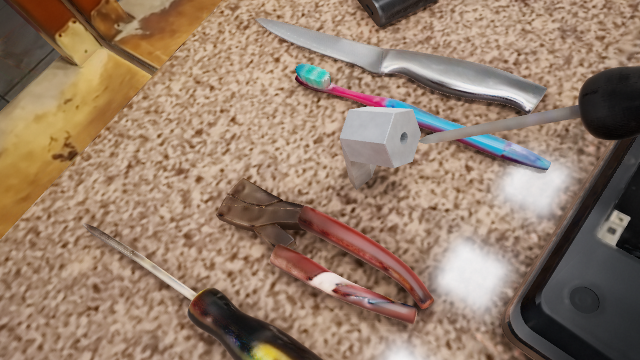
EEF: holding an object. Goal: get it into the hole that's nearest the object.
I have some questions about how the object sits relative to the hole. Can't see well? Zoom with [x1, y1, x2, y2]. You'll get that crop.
[390, 90, 500, 200]
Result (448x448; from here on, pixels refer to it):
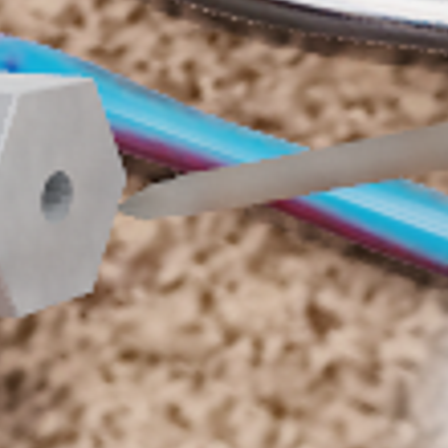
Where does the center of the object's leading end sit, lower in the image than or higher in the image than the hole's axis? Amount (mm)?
lower, 0.4 mm
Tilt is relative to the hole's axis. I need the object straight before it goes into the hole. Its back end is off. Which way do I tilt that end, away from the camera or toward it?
Away from the camera.
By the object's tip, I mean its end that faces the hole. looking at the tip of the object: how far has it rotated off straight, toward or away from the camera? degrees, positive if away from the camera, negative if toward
+7°
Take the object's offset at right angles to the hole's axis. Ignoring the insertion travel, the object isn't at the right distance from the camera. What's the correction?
Bring it closer to the camera.
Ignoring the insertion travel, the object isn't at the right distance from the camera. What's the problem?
It's too far from the camera.
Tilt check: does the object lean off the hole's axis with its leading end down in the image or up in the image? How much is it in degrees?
down, 14°
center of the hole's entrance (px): [57, 197]
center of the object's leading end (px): [119, 207]
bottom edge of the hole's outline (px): [53, 224]
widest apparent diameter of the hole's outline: 53 px
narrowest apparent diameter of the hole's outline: 30 px
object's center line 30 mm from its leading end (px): [332, 167]
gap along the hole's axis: 4.5 mm
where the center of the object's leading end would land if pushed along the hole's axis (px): [89, 204]
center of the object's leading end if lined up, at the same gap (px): [87, 201]
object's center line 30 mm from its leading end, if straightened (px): [346, 233]
